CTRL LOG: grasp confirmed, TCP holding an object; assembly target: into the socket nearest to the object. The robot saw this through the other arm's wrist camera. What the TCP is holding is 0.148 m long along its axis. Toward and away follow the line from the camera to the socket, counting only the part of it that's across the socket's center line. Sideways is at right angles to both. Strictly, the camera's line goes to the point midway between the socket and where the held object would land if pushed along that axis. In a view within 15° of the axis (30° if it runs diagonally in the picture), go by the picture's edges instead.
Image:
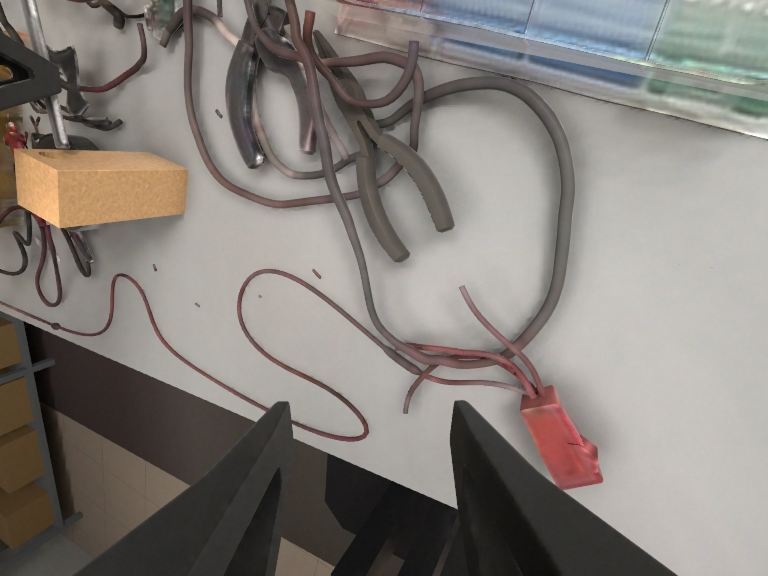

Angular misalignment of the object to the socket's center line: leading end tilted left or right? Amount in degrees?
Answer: 10° right

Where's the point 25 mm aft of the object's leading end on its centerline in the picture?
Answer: (52, 105)

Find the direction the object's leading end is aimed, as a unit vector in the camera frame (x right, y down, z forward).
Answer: [-0.05, 0.92, 0.39]

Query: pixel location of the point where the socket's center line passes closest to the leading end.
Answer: (50, 150)

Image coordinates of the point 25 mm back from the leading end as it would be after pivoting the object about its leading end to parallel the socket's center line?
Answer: (61, 107)

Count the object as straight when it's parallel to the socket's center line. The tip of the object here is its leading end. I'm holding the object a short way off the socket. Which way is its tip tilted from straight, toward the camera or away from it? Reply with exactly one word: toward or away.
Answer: toward

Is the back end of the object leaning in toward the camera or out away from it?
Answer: away

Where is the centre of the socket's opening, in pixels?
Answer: (50, 155)

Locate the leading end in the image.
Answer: (63, 149)

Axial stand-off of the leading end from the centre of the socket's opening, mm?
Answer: 2.7 mm

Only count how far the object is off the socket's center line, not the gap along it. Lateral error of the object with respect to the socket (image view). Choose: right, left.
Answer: Right

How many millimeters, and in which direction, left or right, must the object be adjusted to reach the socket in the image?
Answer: 6.3 mm, left

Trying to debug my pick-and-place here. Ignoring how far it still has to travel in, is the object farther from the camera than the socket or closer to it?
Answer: Farther

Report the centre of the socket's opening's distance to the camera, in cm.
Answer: 33.2 cm
